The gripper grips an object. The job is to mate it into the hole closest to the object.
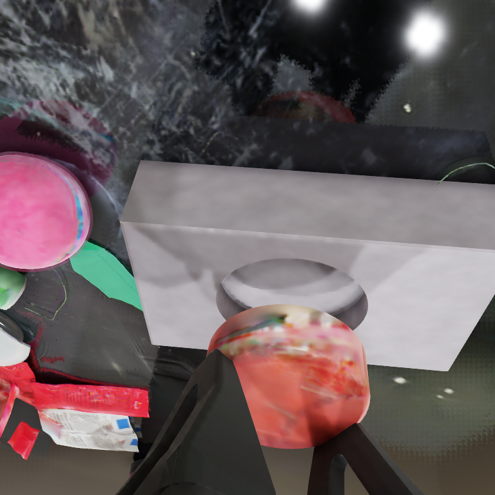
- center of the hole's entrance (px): (290, 306)
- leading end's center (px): (286, 358)
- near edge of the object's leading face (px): (289, 301)
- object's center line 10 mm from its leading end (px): (284, 382)
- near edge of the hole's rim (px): (293, 258)
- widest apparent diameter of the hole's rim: 152 px
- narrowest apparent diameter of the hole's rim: 86 px
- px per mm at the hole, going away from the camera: 1.6
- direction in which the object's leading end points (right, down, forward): [0.10, -0.59, 0.80]
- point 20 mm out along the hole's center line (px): (287, 355)
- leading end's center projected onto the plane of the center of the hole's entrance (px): (289, 305)
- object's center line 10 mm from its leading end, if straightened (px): (284, 386)
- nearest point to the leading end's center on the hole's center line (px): (287, 359)
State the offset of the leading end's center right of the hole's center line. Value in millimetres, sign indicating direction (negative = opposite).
-1
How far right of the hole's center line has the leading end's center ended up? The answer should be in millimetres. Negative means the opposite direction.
-1
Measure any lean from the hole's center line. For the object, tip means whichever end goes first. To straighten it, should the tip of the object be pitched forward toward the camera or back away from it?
The tip should be pitched forward toward the camera.
